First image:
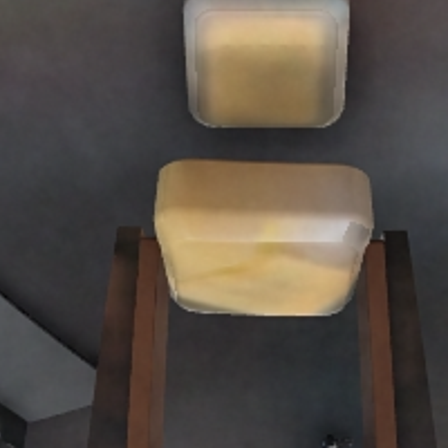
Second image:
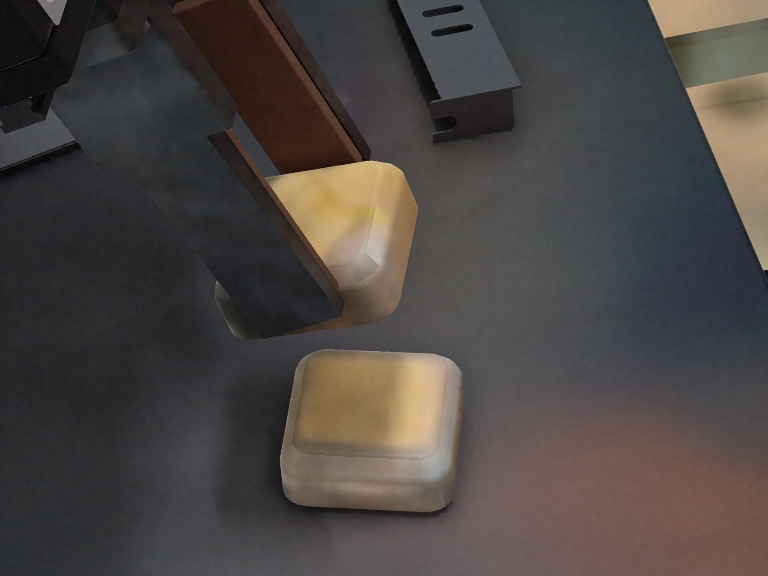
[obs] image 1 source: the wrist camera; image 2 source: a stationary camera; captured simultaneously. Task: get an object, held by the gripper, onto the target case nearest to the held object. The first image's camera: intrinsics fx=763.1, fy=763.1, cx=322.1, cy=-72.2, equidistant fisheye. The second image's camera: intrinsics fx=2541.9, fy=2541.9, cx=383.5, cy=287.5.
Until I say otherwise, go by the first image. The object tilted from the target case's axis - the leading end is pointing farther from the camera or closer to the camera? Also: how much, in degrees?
15.9 deg closer
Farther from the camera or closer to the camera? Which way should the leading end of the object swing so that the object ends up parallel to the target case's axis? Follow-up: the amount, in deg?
15.9 deg farther
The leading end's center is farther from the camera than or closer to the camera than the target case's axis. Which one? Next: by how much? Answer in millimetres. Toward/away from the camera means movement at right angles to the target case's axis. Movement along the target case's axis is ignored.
6.4 mm farther
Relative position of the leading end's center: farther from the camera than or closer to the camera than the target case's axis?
farther
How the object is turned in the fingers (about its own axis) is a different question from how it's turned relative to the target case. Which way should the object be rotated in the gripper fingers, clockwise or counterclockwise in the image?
Counterclockwise
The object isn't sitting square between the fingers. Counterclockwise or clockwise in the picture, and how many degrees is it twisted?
Clockwise, 1.9°
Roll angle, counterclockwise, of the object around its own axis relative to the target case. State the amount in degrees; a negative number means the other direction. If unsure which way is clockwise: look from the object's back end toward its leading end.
-2.0
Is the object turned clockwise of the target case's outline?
Yes.
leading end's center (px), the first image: [262, 213]
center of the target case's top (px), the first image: [266, 72]
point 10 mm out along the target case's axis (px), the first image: [265, 100]
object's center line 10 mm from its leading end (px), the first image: [262, 264]
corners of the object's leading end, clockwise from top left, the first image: [156, 153], [373, 160], [348, 258], [171, 253]
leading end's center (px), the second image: [326, 271]
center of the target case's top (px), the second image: [370, 402]
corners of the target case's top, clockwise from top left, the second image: [304, 345], [454, 351], [440, 462], [284, 455]
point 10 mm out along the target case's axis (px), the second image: [367, 366]
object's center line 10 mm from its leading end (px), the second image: [308, 232]
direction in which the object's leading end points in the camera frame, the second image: [0.32, 0.70, 0.63]
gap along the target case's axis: 35.0 mm
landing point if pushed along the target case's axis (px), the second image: [338, 399]
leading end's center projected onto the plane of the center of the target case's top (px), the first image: [264, 97]
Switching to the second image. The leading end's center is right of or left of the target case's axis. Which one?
left
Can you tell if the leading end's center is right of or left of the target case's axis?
left
